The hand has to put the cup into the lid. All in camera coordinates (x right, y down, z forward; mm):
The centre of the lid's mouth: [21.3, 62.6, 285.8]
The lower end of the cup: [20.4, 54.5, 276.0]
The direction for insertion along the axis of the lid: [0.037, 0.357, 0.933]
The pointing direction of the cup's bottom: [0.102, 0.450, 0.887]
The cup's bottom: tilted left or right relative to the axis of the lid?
right
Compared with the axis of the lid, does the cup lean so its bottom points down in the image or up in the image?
down
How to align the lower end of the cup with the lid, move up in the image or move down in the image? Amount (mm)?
down, 4.1 mm
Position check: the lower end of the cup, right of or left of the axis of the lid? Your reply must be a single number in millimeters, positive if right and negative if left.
-0.5
